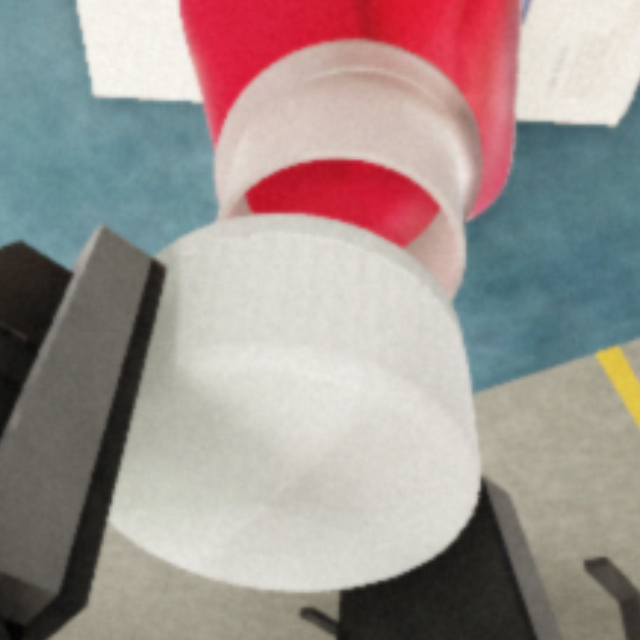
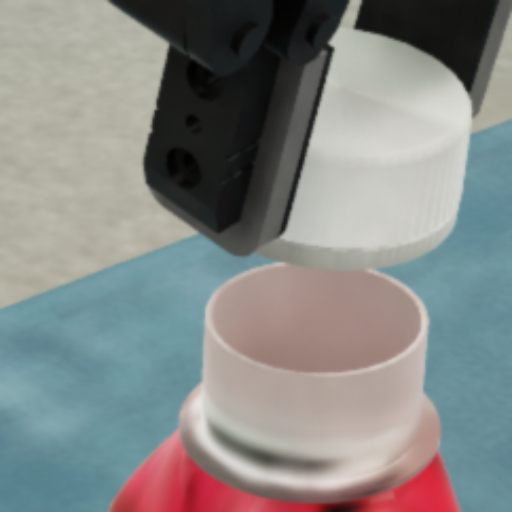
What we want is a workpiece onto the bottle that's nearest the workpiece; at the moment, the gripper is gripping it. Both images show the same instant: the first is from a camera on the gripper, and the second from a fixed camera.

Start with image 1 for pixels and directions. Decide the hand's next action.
Tilt the workpiece's tail end 2° left and 4° to the far side, pivoting on its leading end. Shift the workpiece 4.4 mm right. Then push it straight on.
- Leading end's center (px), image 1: [283, 367]
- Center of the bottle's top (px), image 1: [332, 269]
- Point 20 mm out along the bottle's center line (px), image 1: [319, 381]
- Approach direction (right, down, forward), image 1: [0.17, -0.79, 0.59]
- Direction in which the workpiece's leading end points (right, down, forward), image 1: [0.13, -0.75, 0.64]
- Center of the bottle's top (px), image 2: [317, 315]
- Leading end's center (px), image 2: [323, 197]
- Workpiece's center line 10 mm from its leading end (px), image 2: [330, 142]
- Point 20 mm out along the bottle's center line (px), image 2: [322, 204]
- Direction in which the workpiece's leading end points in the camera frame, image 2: [-0.10, 0.83, 0.55]
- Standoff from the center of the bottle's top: 18.6 mm
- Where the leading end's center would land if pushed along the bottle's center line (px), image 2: [318, 300]
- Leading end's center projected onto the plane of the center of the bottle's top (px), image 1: [300, 265]
